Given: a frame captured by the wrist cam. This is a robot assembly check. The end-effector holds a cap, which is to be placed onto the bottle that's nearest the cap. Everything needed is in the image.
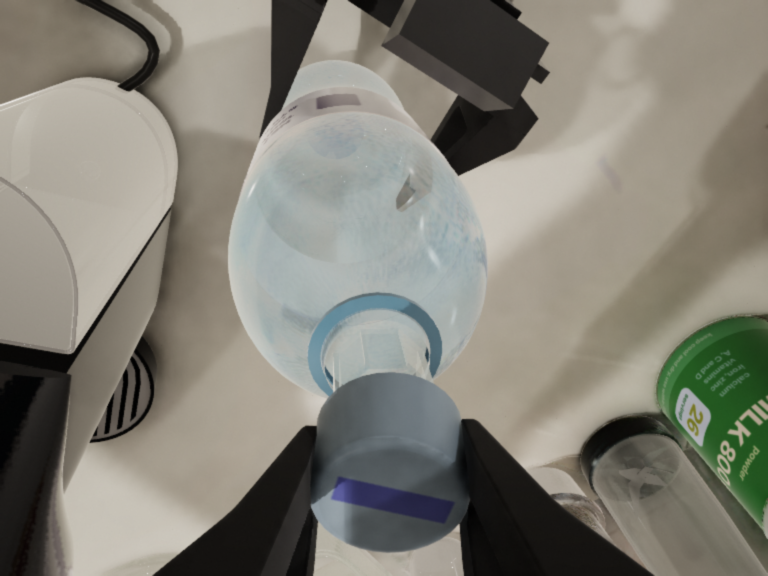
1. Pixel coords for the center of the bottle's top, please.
(384, 404)
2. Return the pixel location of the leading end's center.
(389, 431)
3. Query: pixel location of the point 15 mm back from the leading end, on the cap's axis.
(389, 491)
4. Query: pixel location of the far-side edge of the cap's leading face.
(398, 483)
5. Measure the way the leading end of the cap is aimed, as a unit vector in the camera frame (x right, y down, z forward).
[0.01, -0.47, 0.88]
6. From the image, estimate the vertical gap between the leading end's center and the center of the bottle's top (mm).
11.0 mm
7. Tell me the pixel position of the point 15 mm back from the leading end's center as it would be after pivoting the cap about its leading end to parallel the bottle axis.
(399, 490)
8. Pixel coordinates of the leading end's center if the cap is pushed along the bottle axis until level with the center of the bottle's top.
(383, 396)
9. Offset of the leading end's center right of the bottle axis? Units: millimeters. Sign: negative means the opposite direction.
0.0
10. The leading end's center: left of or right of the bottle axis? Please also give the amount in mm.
0.0 mm
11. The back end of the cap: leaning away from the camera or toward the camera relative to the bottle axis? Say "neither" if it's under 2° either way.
neither
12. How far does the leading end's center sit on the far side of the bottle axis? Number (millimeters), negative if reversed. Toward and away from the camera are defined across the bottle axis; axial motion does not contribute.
-2.1
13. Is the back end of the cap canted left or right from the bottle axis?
left
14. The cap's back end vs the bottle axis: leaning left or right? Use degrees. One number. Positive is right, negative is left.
-7
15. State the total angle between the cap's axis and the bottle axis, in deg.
7°
